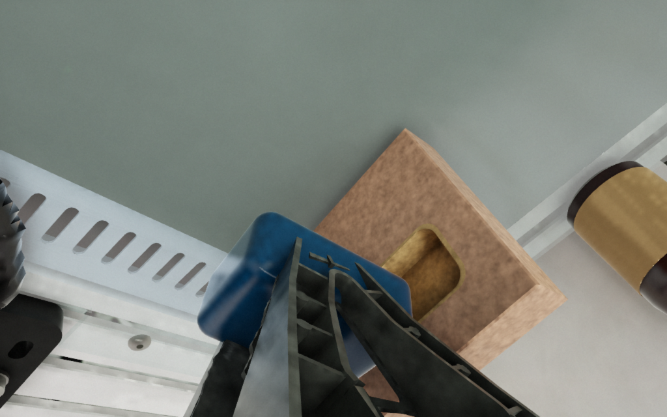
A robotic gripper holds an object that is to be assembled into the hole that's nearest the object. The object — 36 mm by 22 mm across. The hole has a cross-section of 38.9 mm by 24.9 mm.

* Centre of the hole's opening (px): (403, 287)
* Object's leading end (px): (379, 338)
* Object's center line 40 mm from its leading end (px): (258, 283)
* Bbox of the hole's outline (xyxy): [351, 221, 467, 355]
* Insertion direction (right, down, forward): [0.70, 0.32, 0.64]
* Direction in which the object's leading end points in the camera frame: [0.83, 0.46, 0.32]
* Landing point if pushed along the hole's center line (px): (406, 344)
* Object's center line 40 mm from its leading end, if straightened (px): (272, 313)
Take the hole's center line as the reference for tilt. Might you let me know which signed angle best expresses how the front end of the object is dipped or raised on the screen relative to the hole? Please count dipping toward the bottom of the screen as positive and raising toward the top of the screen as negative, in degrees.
+8°
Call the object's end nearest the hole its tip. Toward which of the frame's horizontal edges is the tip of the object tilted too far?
Toward the bottom edge
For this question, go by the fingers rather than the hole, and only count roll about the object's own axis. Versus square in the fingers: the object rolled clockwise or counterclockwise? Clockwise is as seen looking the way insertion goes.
Clockwise
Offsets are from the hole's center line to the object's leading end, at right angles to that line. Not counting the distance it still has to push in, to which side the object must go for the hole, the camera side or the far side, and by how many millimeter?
To the far side, 6.7 mm.
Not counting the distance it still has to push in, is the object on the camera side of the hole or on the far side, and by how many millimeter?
On the camera side, 6.7 mm.
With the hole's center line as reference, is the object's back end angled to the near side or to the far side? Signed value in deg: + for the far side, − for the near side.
19
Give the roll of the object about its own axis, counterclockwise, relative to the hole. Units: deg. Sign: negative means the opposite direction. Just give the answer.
-12
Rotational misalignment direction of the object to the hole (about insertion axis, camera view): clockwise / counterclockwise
clockwise
